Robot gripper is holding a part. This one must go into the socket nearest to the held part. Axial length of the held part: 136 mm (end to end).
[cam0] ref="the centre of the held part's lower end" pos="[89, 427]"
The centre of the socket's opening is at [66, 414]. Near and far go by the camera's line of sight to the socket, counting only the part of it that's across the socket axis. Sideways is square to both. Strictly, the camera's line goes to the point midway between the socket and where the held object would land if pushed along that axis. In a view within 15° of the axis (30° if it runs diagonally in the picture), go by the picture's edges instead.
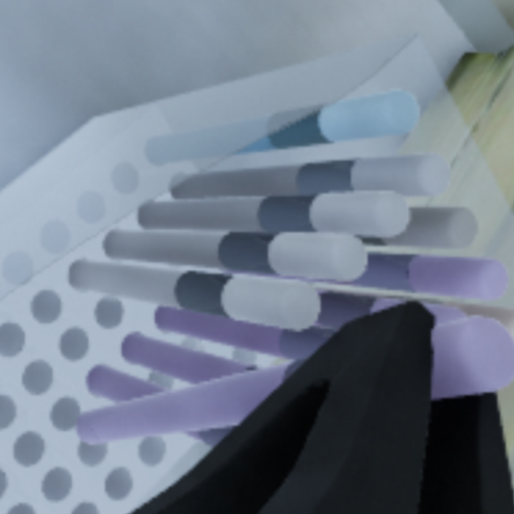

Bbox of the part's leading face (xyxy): [74, 410, 104, 444]
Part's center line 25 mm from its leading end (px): [125, 420]
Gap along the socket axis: 14.8 mm
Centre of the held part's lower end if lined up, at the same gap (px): [89, 426]
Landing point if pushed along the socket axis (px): [66, 415]
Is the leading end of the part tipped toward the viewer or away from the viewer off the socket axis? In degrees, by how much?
12° away
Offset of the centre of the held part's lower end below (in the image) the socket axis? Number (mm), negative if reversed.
+0.2
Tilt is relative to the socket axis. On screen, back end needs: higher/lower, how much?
Lower, 12°
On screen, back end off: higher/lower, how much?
Higher, 12°
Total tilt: 17°
